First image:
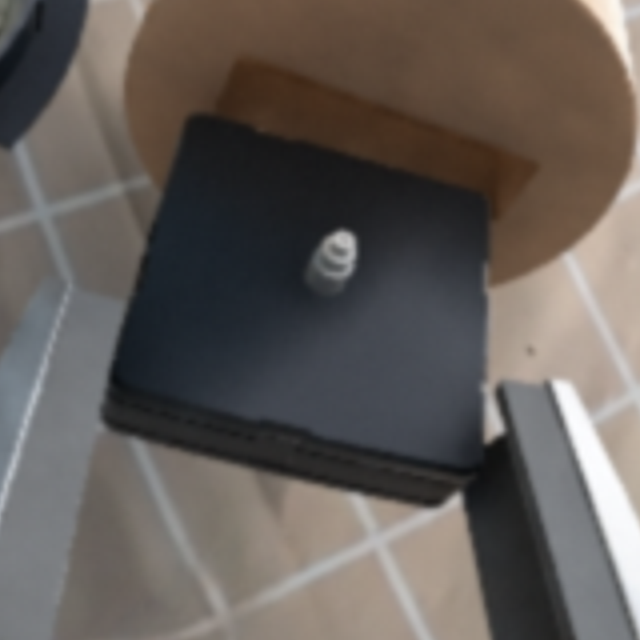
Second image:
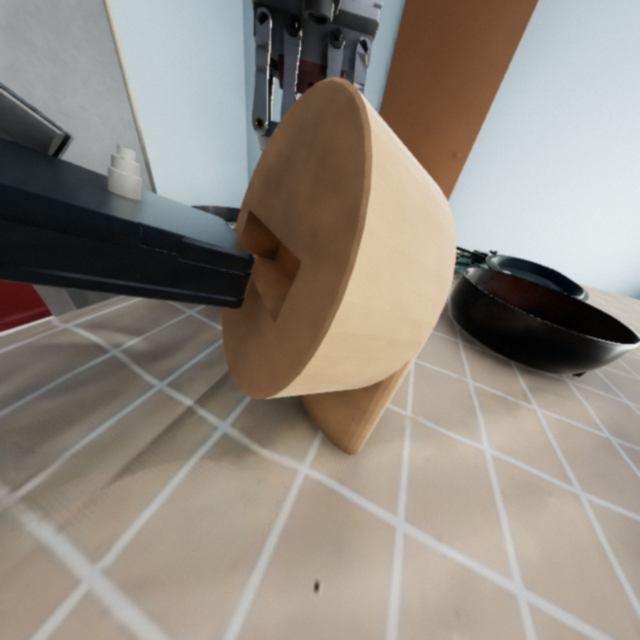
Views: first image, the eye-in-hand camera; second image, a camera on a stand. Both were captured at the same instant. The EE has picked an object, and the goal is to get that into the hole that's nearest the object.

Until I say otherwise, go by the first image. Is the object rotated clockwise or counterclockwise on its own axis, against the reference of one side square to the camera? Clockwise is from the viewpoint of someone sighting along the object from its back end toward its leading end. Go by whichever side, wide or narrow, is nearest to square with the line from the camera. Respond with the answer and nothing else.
Clockwise
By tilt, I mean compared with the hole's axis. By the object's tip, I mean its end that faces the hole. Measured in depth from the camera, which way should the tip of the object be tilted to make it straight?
Away from the camera
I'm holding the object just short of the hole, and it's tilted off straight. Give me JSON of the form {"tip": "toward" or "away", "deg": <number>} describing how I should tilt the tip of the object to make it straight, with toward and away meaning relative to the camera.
{"tip": "away", "deg": 2}
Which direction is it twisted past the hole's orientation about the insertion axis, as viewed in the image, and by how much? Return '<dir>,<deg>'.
counterclockwise,4
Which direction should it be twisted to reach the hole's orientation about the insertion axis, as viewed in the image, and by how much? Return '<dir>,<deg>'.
clockwise,4
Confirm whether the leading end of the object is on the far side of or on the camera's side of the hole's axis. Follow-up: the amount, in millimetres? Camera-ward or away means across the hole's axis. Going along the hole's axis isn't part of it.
Far side, 3.2 mm
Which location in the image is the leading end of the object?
(332, 176)
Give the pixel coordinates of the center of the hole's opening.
(376, 143)
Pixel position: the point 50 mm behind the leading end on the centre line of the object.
(292, 421)
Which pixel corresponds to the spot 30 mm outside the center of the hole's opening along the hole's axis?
(358, 271)
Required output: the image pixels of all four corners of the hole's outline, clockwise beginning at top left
(238, 52), (542, 164), (498, 222), (210, 120)
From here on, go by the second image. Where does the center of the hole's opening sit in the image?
(259, 253)
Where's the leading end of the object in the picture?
(231, 254)
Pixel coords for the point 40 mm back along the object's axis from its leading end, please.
(54, 205)
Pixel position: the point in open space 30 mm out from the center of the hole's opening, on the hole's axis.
(146, 215)
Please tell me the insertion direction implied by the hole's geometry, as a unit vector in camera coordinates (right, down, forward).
[0.78, 0.13, 0.61]
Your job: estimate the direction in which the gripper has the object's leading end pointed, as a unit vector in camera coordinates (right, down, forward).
[0.79, 0.09, 0.61]
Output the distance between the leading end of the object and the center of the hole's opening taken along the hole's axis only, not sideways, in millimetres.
6.9 mm
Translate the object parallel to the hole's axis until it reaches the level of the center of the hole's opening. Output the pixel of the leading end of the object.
(251, 259)
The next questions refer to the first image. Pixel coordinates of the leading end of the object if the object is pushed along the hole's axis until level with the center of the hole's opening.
(337, 149)
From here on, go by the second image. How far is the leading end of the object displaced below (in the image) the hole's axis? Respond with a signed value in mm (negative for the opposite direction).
3.1
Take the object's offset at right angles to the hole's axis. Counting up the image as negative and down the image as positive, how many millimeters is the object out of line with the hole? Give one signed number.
+3.1 mm
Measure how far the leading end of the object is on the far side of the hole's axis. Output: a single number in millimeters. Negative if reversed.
6.9
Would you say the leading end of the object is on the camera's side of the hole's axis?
No
